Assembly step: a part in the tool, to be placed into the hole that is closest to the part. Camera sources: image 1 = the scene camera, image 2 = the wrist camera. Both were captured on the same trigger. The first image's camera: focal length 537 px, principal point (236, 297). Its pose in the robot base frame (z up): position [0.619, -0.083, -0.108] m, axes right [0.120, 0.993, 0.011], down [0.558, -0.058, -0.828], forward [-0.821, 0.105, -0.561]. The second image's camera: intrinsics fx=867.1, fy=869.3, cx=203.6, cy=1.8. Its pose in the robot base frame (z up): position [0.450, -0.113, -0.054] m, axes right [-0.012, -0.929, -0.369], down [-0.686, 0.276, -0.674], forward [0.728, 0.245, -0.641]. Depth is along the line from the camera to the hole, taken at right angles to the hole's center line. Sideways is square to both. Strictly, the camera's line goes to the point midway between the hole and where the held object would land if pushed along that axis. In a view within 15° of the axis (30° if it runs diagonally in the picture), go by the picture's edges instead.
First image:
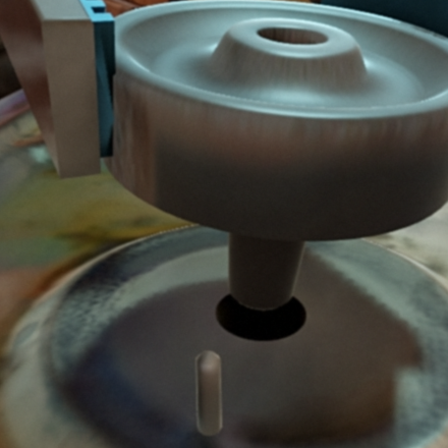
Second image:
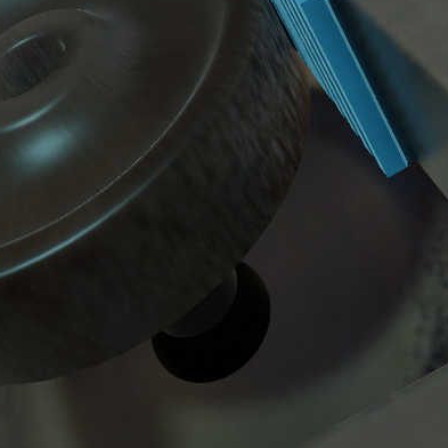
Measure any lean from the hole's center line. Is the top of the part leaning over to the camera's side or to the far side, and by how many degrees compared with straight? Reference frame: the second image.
To the far side, 6.4 degrees.

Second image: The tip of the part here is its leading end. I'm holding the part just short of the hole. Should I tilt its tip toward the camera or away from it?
Away from the camera.

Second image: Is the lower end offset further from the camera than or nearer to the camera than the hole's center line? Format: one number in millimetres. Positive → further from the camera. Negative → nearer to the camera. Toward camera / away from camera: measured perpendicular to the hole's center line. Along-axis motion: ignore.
0.1

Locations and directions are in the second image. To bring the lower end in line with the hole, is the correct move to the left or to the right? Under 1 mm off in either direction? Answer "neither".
neither

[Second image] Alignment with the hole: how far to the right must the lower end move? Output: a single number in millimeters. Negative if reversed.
-0.5
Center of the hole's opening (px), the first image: (260, 312)
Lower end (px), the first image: (260, 290)
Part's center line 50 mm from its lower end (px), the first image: (289, 57)
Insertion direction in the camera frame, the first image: [-0.01, 0.83, 0.56]
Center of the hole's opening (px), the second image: (209, 317)
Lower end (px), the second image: (197, 297)
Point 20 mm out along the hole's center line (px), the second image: (161, 258)
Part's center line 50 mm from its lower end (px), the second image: (36, 85)
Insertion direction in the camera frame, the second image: [0.37, 0.67, 0.64]
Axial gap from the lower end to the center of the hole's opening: 6.3 mm
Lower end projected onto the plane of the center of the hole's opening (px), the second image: (211, 314)
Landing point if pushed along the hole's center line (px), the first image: (259, 313)
